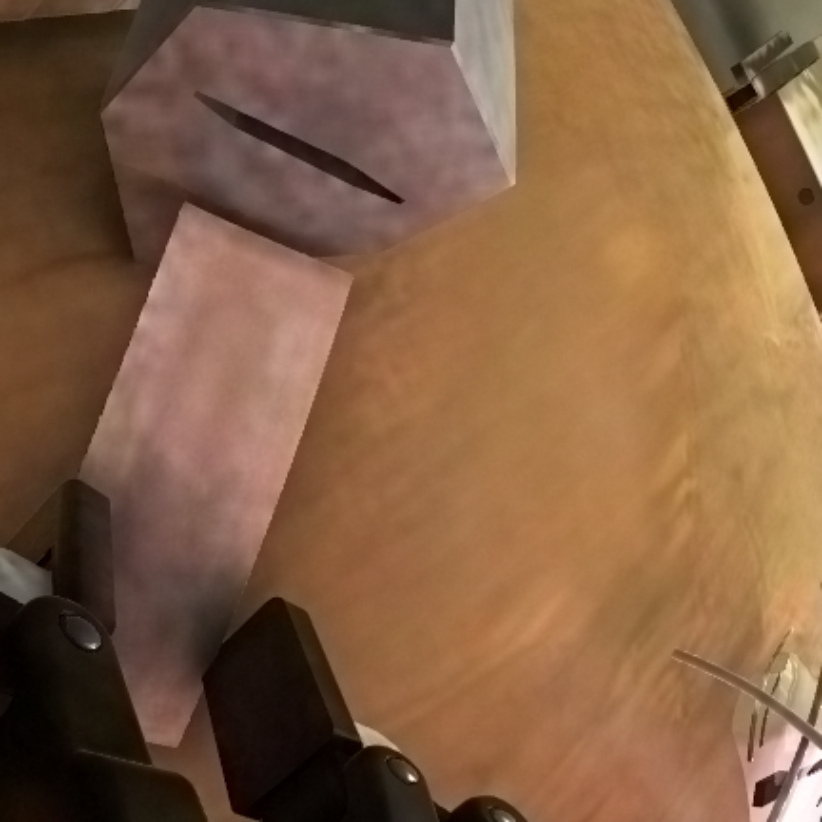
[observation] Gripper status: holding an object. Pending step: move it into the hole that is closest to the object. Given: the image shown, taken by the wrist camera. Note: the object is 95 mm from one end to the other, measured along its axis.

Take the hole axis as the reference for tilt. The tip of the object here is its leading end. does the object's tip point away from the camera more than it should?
no

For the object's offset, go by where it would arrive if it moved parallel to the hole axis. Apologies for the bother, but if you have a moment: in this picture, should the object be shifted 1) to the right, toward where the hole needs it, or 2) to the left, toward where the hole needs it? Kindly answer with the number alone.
1

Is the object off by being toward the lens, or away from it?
Away from the lens, 26.1 mm.

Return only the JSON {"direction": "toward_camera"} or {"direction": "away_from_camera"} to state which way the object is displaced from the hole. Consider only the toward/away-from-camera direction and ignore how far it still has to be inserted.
{"direction": "away_from_camera"}

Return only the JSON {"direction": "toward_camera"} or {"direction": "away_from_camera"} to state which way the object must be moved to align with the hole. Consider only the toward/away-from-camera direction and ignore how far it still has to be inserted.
{"direction": "toward_camera"}

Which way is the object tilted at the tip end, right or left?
Right
